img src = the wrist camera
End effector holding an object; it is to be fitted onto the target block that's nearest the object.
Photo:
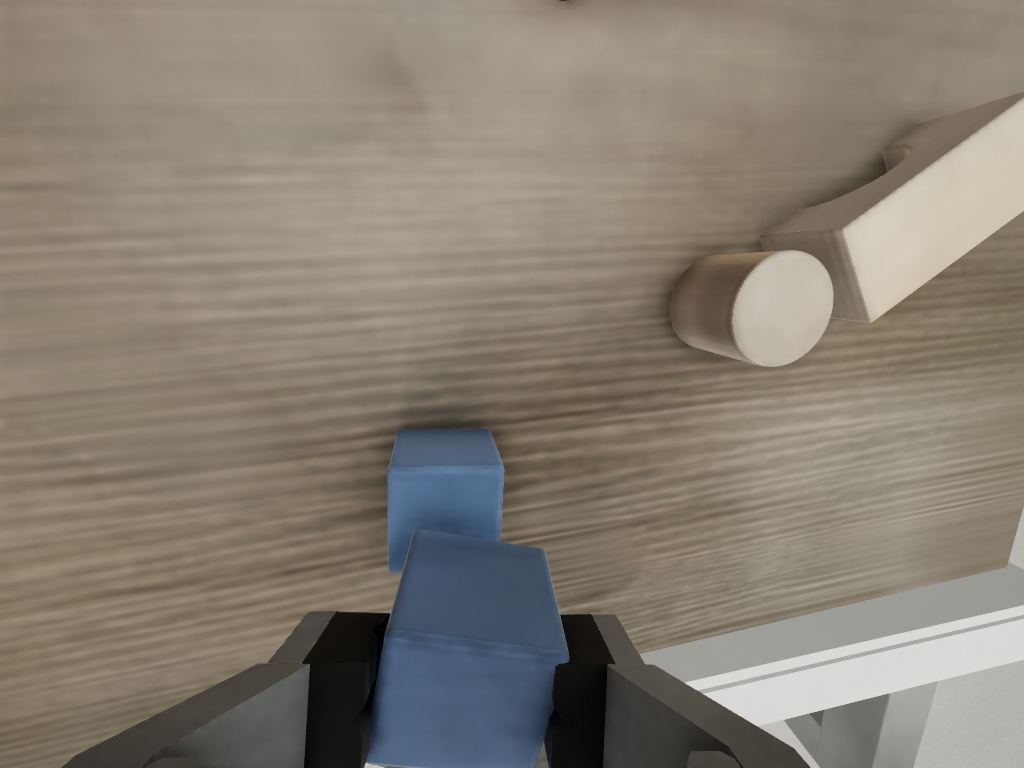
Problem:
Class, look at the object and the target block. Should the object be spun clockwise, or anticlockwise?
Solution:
anticlockwise
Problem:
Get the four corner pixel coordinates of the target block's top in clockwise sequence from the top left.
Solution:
(385, 470), (505, 466), (499, 568), (388, 576)
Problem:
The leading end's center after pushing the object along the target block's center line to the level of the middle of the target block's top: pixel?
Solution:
(465, 550)
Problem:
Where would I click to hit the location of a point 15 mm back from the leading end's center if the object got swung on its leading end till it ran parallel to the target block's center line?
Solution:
(475, 645)
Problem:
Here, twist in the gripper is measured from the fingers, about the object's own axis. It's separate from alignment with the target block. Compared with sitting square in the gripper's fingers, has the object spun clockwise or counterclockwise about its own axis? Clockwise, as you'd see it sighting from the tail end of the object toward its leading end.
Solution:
clockwise
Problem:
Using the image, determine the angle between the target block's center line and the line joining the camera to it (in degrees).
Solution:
33
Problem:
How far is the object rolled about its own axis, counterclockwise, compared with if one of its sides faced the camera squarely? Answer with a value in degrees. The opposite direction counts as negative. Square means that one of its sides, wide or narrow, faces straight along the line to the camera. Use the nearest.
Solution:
-8
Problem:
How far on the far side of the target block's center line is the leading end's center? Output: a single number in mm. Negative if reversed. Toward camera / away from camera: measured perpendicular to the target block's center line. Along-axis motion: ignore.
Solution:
+9
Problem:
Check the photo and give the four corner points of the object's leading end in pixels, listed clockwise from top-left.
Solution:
(413, 525), (546, 545), (519, 644), (395, 628)
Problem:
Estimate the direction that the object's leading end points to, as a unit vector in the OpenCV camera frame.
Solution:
[-0.05, -0.27, 0.96]
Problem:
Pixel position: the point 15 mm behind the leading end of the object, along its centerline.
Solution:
(465, 647)
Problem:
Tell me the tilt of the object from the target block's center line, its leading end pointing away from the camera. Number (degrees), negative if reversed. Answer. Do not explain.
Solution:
0
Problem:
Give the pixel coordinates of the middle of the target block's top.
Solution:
(446, 522)
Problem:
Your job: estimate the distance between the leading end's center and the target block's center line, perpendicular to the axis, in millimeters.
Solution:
10
